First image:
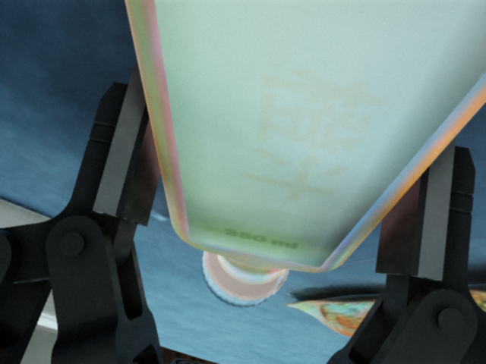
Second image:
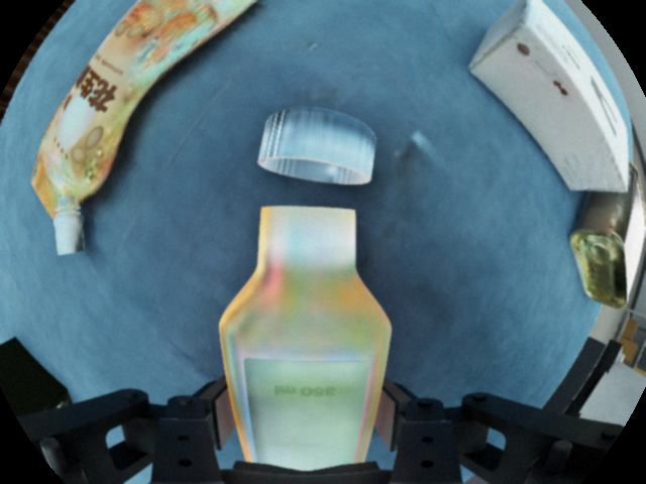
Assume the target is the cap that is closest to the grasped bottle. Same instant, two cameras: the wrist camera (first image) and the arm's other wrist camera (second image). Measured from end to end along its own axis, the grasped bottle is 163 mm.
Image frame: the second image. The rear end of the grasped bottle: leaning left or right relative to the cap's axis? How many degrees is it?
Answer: right, 7°
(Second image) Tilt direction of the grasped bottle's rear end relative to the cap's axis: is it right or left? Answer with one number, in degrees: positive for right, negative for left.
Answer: 7
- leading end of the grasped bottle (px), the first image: (254, 246)
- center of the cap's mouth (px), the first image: (248, 256)
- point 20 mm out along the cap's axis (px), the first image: (257, 240)
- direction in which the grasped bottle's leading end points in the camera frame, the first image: [-0.07, 0.50, 0.86]
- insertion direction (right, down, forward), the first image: [-0.19, 0.48, 0.86]
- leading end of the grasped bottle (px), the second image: (308, 208)
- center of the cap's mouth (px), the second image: (314, 172)
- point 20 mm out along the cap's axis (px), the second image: (305, 227)
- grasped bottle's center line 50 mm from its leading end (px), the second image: (305, 339)
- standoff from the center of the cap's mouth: 1.3 cm
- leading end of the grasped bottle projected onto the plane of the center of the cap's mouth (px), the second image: (314, 172)
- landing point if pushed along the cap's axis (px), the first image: (248, 256)
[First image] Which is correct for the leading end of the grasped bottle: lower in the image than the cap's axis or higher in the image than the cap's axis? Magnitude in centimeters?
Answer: 0.0 cm
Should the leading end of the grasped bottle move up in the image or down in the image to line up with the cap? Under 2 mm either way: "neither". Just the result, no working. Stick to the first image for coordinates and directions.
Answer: neither
